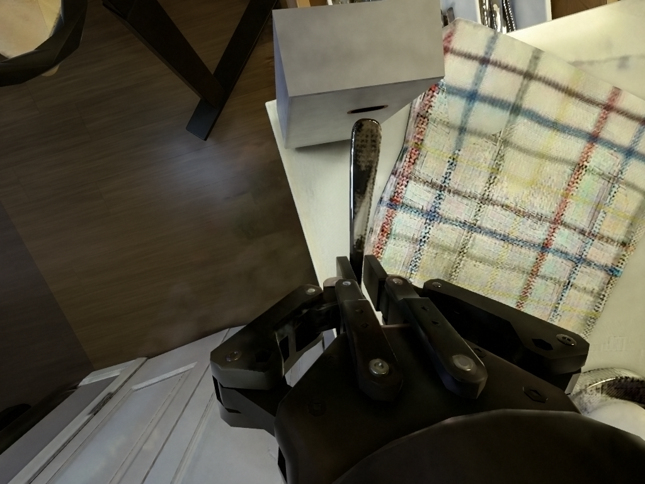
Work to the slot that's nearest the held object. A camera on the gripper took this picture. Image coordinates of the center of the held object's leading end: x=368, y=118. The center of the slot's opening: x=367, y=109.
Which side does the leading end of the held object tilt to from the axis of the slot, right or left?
Right
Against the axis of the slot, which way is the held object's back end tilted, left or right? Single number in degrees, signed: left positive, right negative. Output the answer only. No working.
13.4
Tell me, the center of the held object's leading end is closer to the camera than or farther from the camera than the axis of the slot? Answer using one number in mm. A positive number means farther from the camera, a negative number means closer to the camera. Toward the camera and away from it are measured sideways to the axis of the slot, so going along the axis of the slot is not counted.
-1.8
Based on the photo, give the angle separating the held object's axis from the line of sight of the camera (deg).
77.6
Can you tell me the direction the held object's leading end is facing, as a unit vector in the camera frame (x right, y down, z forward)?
[0.05, -0.96, -0.26]
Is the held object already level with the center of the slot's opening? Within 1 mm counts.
No
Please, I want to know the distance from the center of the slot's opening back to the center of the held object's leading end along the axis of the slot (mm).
5.3
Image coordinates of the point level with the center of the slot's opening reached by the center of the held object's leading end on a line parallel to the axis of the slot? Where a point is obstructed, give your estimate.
x=366, y=108
